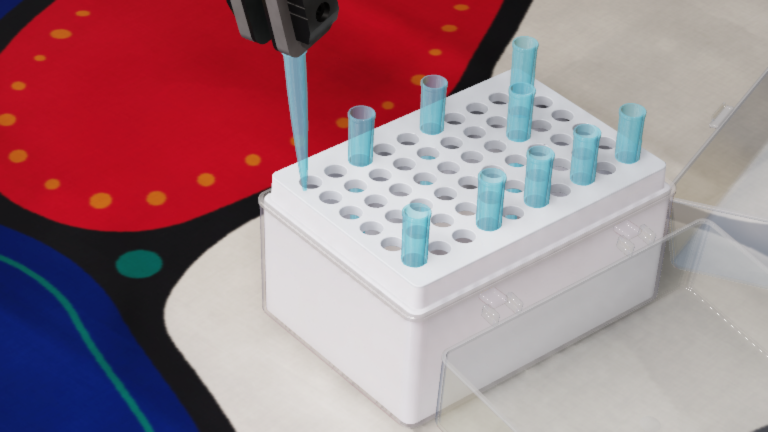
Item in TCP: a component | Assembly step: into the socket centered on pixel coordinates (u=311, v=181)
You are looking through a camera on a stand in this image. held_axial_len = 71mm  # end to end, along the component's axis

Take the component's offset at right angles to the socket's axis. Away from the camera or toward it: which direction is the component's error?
Toward the camera.

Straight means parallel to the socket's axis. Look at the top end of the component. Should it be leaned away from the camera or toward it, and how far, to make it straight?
Toward the camera, 4 degrees

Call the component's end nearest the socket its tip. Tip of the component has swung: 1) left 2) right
2

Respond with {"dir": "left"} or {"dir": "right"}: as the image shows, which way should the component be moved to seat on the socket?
{"dir": "right"}
